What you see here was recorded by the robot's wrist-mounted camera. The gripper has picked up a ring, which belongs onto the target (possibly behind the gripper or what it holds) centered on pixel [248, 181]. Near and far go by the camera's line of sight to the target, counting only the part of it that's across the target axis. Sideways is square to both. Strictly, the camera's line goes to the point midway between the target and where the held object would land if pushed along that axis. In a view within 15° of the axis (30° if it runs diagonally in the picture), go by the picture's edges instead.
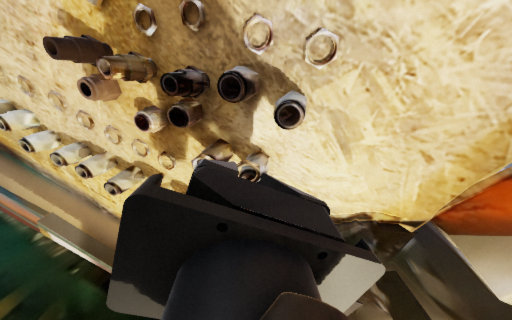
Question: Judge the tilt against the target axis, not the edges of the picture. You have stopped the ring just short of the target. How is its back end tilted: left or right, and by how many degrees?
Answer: Right, 15°

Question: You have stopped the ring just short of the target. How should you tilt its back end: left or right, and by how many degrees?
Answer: Left, 15°
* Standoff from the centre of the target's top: 3.8 mm
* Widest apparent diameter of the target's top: 22 px
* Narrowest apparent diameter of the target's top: 17 px
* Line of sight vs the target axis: 38°
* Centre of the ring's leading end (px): [246, 172]
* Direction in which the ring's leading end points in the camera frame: [-0.01, -0.47, 0.88]
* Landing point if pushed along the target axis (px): [247, 170]

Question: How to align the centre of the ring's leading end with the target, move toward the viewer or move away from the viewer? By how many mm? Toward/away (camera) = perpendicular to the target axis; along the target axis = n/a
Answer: 10.7 mm away

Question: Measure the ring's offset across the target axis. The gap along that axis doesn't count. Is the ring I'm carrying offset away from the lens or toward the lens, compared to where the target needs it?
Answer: It's offset toward the lens.
